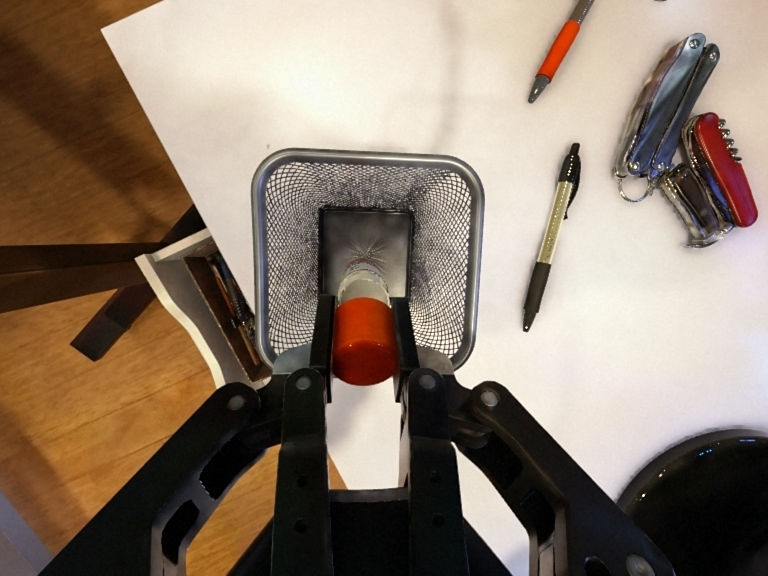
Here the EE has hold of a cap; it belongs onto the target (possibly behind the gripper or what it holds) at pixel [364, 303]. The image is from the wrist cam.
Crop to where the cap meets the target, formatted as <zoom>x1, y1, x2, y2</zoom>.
<zoom>290, 230, 450, 390</zoom>
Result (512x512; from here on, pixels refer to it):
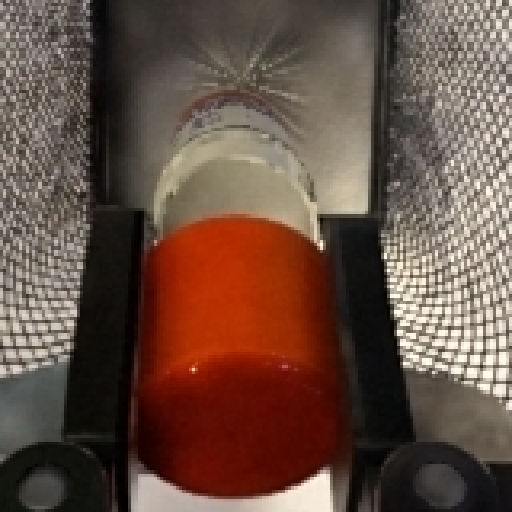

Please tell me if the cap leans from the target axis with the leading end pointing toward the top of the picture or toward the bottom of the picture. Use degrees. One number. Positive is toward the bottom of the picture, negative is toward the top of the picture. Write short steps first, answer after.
Leading end at (235, 291)
20 mm back along its center line: (238, 406)
If it were straight, that would be at (237, 334)
The difference has a component of 78.6 px toward the bottom of the picture
At about 8.09 px/mm, that's 78.6 / 8.09 = 9.7 mm
Its back end leans asin(9.7 / 20) = 29° that way, so its leading end points toward the top of the picture
Answer: -29

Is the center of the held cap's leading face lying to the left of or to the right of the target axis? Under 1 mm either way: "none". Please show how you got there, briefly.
Leading end at (235, 291), target at (237, 235)
Gap along the axis ≈ 11.6 mm
Pushed straight on, it lands at (234, 270)
Its miss has a component of 3.1 px left
Scale that way ≈ 6.92 px/mm
Offset = 3.1 / 6.92 = 0.4 mm
Answer: none

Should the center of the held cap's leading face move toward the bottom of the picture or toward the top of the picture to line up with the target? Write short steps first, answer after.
Leading end at (235, 291), target at (237, 235)
Gap along the axis ≈ 11.6 mm
Pushed straight on, it lands at (234, 270)
Its miss has a component of 35.3 px toward the bottom of the picture
Scale that way ≈ 6.75 px/mm
Offset = 35.3 / 6.75 = 5.2 mm
Answer: up

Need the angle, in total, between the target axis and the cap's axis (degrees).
29°
